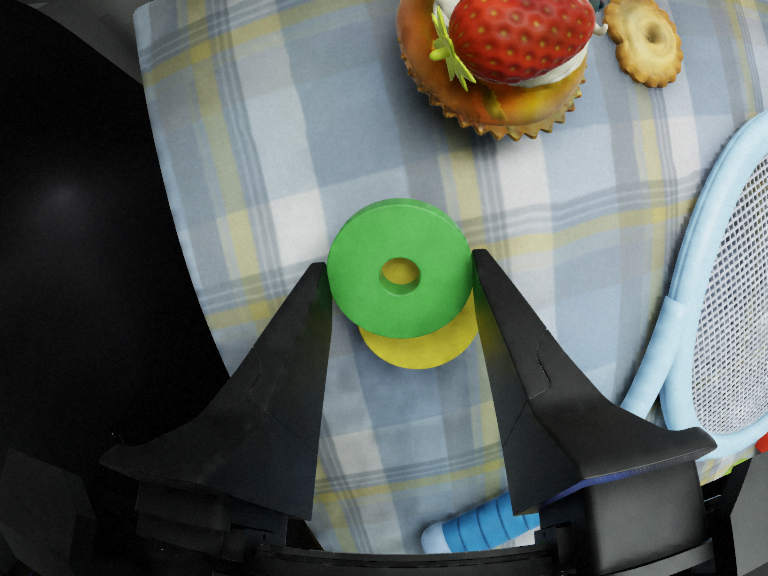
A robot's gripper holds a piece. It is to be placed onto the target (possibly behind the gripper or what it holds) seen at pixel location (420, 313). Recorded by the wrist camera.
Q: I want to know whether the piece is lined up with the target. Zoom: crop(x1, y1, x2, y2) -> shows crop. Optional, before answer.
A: crop(200, 80, 550, 430)
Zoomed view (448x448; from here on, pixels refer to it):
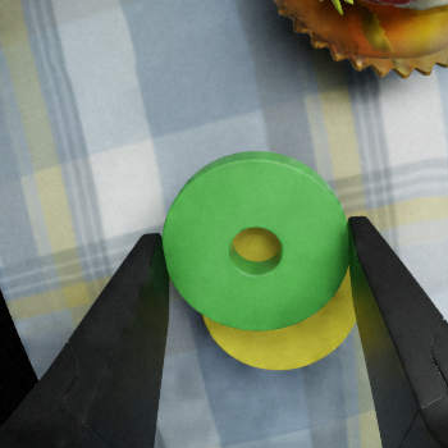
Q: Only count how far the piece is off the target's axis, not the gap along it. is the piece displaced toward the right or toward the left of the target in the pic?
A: toward the left
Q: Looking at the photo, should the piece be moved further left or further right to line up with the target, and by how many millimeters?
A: Further right, 2.2 mm
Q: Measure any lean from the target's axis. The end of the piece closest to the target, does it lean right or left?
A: It leans right.
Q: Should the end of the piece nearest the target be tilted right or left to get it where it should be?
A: left
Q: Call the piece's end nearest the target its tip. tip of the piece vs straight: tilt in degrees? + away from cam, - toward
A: -7°
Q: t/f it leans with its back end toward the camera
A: false
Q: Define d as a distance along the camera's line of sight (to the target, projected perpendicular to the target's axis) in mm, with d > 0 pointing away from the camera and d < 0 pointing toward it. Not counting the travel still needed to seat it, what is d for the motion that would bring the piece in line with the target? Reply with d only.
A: 18.7
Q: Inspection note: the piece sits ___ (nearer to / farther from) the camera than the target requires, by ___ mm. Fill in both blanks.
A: Nearer to, 18.7 mm
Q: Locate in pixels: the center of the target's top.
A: (282, 298)
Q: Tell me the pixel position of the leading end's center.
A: (257, 238)
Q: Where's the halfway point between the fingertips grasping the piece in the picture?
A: (248, 239)
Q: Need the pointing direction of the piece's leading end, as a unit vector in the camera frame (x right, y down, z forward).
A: [0.08, -0.45, 0.89]
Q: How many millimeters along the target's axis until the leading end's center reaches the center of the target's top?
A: 4.6 mm
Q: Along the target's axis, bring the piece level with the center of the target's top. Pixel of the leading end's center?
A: (256, 234)
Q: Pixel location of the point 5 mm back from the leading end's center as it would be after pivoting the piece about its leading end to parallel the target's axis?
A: (258, 243)
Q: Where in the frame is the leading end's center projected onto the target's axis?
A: (284, 304)
